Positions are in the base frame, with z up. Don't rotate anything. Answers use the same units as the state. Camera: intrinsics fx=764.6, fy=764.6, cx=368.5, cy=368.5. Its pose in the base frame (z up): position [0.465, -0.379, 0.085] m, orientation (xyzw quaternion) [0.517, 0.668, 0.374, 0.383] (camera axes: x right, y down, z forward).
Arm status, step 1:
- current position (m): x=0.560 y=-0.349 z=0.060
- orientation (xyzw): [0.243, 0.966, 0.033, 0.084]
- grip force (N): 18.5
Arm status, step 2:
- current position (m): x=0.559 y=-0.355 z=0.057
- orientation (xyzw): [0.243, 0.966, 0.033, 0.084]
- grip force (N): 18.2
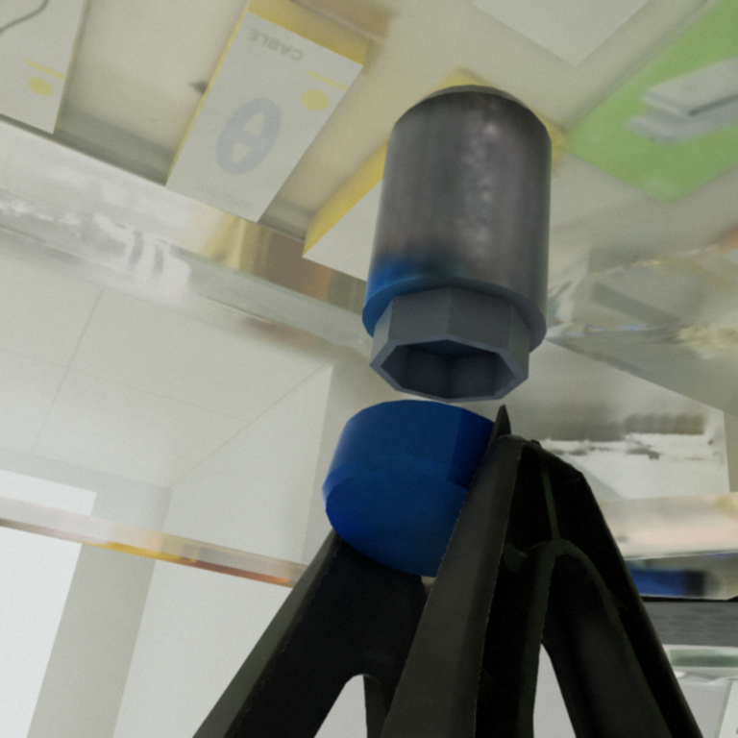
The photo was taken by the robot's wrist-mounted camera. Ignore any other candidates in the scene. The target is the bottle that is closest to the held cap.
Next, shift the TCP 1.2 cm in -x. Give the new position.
x=0.547 y=-0.355 z=0.057

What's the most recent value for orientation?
[0.243, 0.966, 0.033, 0.084]
